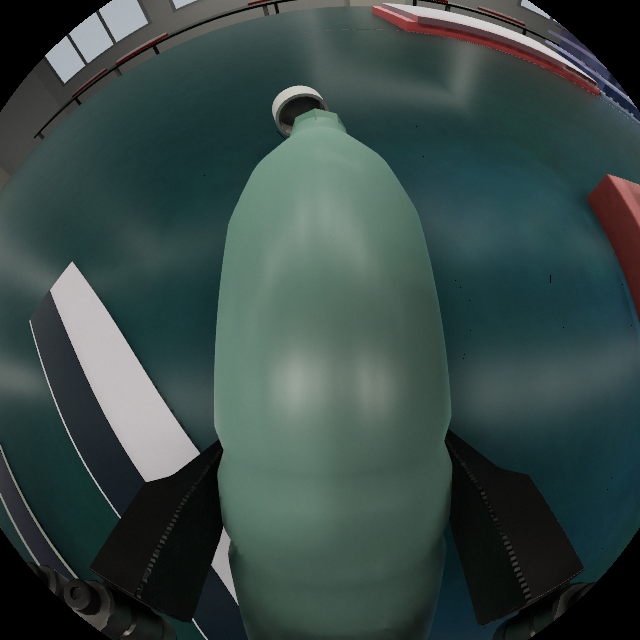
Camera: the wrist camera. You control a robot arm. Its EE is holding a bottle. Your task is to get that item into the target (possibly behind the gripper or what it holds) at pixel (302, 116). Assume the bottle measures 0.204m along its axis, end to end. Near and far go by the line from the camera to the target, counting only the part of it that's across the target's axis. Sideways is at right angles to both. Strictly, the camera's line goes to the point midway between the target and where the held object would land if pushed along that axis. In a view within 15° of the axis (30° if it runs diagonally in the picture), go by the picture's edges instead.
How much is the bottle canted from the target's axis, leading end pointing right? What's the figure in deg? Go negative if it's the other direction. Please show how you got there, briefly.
Leading end at [318, 130]
50 mm back along its center line: [322, 209]
If it were straight, that would be at [355, 201]
The difference has a component of 32.7 px left
At about 2.93 px/mm, that's 32.7 / 2.93 = 11.2 mm
Its tail end leans asin(11.2 / 50) = 13° that way, so its leading end points right
So: 13
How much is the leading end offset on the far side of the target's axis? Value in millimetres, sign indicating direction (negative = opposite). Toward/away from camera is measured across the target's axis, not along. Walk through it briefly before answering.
Leading end at [318, 130], target at [302, 116]
Gap along the axis ≈ 31.6 mm
Pushed straight in, it lands at [303, 105]
Its miss has a component of 9.8 px towards the camera
Scale that way ≈ 1.49 px/mm
Offset = 9.8 / 1.49 = 6.6 mm
So: -6.6
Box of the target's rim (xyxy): [279, 96, 325, 135]
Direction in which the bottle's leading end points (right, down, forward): [-0.04, -0.96, 0.28]
